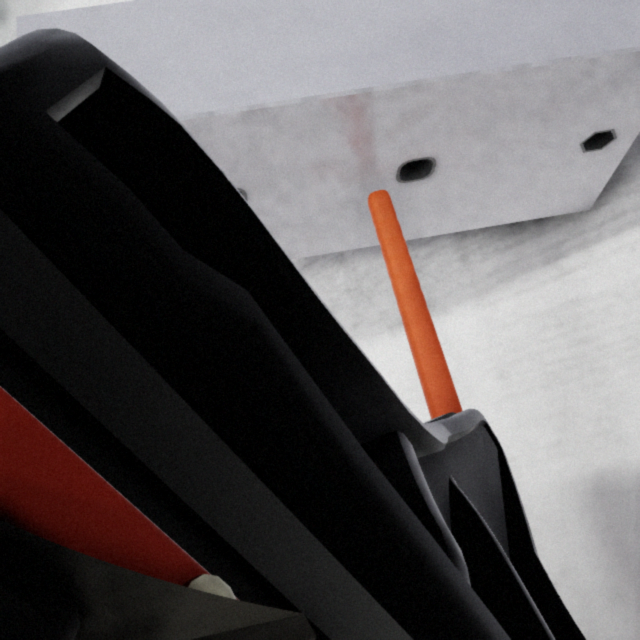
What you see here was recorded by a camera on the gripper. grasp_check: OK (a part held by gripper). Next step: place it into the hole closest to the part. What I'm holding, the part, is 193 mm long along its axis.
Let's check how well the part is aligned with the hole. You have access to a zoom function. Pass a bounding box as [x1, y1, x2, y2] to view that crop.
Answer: [250, 80, 490, 320]
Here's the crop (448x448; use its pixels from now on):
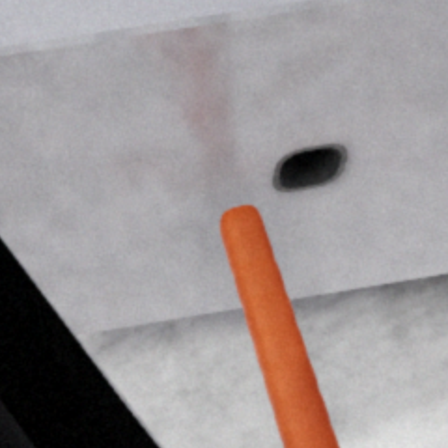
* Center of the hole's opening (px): (309,168)
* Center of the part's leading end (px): (236,213)
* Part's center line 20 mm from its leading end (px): (287,372)
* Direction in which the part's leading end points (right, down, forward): [-0.25, -0.92, 0.29]
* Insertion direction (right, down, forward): [-0.18, -0.91, 0.38]
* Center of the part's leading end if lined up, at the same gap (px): (318,200)
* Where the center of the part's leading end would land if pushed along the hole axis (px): (228,180)
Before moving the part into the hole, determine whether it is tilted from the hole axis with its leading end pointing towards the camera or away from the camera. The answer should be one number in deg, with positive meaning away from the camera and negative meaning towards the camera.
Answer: -6
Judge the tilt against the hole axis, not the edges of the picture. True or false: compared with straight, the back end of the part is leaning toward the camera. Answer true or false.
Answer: false
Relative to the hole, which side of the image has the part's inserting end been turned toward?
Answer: Left
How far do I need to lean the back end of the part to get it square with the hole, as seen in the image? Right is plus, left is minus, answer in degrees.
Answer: -3°
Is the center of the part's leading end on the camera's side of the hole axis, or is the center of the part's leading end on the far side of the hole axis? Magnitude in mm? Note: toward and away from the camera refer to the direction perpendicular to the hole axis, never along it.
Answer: Camera's side, 2.4 mm
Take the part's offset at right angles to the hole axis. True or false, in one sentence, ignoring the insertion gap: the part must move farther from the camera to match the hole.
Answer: True, it must move farther from the camera.
